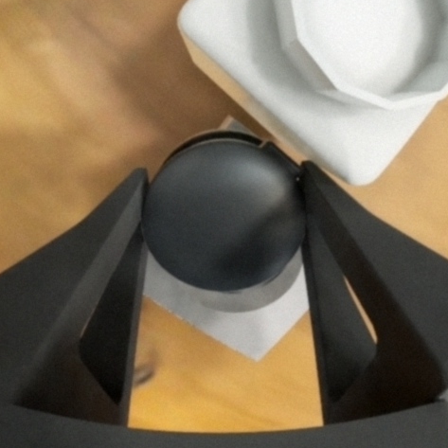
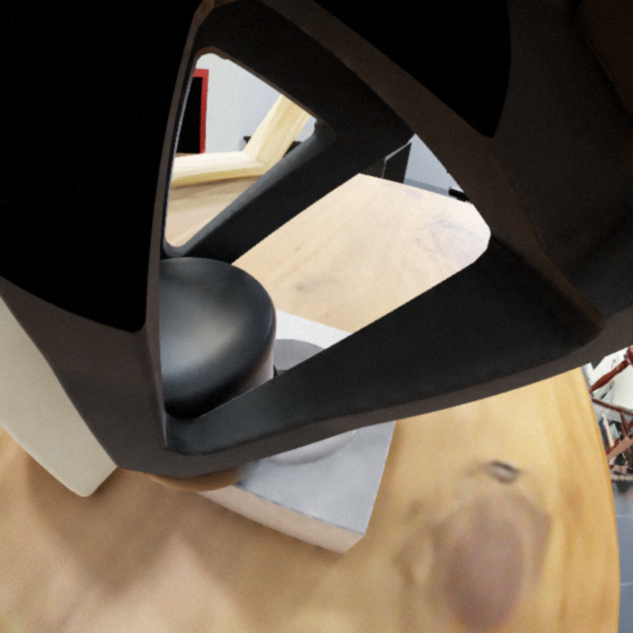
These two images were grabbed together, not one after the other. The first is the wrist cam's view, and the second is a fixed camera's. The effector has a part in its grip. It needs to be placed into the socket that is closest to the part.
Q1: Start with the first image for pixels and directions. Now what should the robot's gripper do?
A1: Move the part 25.7 mm away from the camera. Then guide it straight in.
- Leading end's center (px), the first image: (223, 193)
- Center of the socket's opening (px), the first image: (238, 259)
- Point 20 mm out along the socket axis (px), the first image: (243, 283)
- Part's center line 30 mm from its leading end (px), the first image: (229, 219)
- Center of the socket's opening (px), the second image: (286, 392)
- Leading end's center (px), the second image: (199, 413)
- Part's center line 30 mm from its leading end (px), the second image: (176, 326)
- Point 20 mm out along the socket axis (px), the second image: (290, 342)
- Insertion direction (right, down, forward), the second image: [-0.11, 0.78, 0.62]
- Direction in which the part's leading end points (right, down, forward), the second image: [-0.10, 0.78, 0.62]
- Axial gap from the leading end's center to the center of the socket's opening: 3.6 mm
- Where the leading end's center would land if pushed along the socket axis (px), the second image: (201, 420)
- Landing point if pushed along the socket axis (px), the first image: (223, 191)

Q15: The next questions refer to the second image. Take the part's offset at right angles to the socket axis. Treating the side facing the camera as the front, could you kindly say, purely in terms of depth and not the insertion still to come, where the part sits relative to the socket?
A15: In front of it

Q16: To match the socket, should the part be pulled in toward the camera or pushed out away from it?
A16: Pushed out

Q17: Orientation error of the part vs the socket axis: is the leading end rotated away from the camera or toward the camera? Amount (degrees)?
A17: 0°

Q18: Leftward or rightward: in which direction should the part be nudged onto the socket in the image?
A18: Rightward

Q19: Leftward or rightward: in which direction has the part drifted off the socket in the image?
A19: Leftward
